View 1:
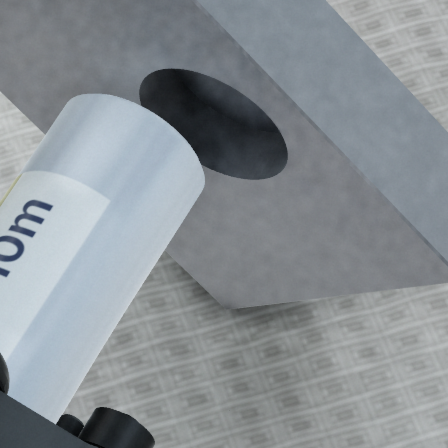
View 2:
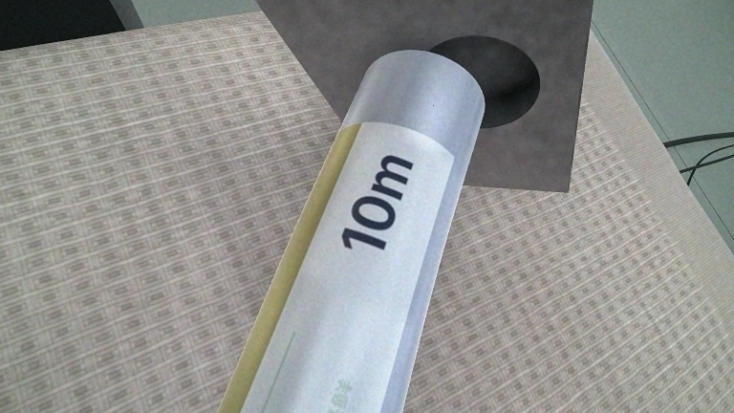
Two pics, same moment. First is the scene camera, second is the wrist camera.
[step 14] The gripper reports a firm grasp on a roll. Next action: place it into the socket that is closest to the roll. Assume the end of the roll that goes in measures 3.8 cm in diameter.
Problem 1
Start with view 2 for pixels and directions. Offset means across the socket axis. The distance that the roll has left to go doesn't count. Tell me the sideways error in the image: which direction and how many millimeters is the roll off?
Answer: Left, 14.2 mm

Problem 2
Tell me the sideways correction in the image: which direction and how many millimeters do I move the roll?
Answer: Right, 14.2 mm

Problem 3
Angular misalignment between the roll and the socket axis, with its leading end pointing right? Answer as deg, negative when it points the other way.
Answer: 1

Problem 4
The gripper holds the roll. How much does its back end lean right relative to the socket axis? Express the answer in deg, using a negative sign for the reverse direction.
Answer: -1

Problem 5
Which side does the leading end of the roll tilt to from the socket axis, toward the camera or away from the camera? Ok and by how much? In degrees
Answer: 0°

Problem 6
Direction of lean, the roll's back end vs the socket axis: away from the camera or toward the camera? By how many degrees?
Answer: 0°

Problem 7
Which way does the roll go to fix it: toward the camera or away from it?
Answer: Away from the camera, 3.2 mm.

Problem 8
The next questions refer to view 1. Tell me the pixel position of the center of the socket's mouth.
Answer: (212, 125)

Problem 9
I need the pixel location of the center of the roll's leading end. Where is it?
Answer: (136, 144)

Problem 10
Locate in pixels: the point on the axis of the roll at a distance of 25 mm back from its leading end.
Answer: (84, 224)

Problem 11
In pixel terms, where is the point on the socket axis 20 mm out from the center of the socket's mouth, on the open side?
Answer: (174, 189)

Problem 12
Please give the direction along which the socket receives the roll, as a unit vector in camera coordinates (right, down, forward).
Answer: [0.45, -0.74, 0.50]

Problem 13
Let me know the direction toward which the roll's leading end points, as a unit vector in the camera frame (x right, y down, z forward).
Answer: [0.47, -0.74, 0.49]

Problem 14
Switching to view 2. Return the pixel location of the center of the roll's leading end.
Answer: (422, 99)

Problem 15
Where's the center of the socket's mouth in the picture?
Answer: (472, 89)

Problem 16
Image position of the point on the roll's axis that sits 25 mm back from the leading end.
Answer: (397, 166)

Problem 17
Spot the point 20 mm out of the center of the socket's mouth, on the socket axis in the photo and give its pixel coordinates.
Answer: (459, 139)

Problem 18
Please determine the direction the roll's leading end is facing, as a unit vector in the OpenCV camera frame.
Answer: [0.33, -0.87, 0.36]

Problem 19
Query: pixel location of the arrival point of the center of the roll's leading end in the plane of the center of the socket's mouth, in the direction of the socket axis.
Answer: (431, 71)

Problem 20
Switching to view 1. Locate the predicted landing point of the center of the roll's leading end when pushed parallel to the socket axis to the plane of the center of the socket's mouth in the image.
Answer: (158, 108)

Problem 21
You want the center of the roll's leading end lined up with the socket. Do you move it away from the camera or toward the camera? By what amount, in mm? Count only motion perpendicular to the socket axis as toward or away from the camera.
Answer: toward, 6.4 mm

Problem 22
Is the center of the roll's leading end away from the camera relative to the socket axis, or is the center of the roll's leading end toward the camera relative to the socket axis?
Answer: away
